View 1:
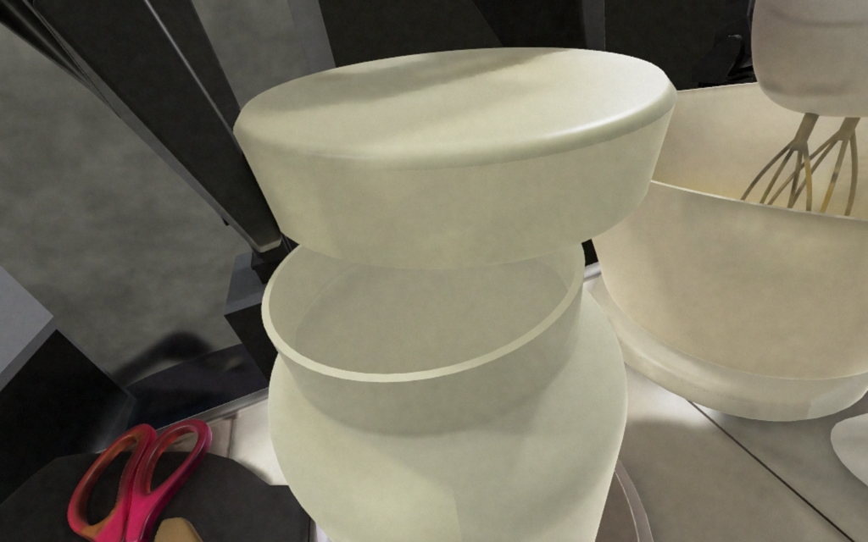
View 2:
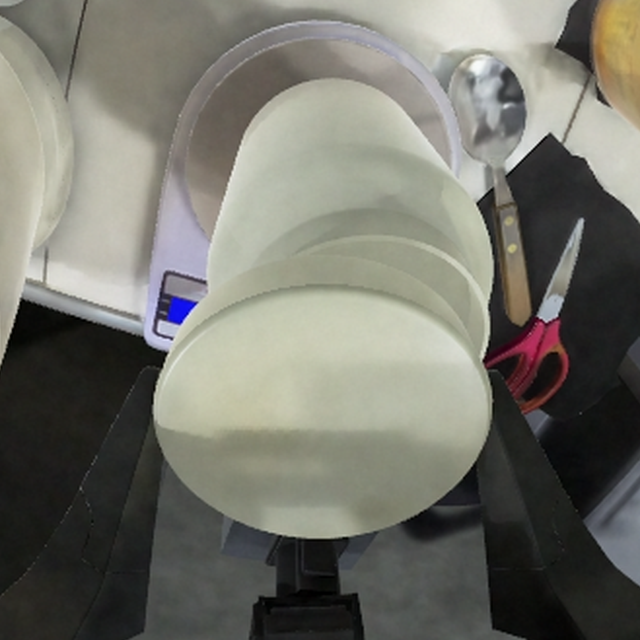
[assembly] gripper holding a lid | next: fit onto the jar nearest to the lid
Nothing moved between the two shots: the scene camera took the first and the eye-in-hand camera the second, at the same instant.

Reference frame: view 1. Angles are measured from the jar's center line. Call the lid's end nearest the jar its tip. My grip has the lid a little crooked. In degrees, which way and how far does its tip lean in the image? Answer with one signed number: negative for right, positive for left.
4°

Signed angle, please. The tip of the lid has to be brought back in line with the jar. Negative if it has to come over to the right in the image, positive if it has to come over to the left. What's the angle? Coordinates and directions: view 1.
-4°

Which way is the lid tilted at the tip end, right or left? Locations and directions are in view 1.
Left

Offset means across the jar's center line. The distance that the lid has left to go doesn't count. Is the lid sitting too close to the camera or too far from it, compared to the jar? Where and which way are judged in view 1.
Too far

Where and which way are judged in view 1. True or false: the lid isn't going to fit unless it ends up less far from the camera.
True

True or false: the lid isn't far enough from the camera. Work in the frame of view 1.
False

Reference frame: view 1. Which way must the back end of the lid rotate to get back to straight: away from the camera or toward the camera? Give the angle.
Away from the camera, 4°

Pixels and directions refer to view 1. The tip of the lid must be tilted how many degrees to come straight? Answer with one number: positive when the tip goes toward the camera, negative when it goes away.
+4°

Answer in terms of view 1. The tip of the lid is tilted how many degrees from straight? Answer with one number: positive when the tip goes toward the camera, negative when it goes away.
-4°

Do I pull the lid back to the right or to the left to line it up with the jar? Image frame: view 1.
left

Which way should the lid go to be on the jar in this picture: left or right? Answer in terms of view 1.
left

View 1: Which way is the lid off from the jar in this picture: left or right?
right
